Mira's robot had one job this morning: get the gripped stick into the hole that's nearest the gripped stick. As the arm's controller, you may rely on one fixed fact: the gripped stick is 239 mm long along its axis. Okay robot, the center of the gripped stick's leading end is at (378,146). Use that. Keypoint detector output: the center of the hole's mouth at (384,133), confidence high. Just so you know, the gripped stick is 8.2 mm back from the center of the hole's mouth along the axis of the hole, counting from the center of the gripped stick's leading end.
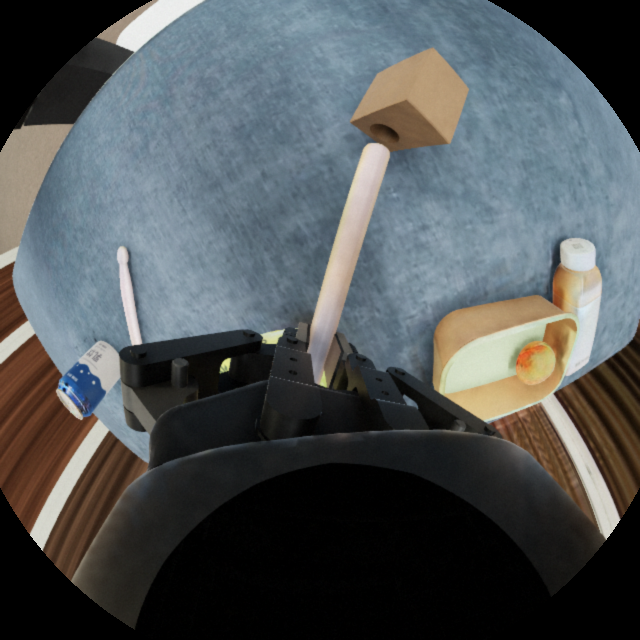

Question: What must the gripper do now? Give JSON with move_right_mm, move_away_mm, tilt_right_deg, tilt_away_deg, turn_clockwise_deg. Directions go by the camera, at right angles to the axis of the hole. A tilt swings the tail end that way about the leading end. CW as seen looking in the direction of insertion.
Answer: {"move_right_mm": -0.1, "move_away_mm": -3.4, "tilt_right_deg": -8, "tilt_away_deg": -4, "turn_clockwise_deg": 0}
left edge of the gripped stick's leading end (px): (367,143)
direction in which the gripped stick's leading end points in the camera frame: [0.28, -0.91, -0.30]
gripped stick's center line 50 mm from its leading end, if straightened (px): (343,221)
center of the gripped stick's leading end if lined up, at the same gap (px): (379,144)
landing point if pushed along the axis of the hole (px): (383,136)
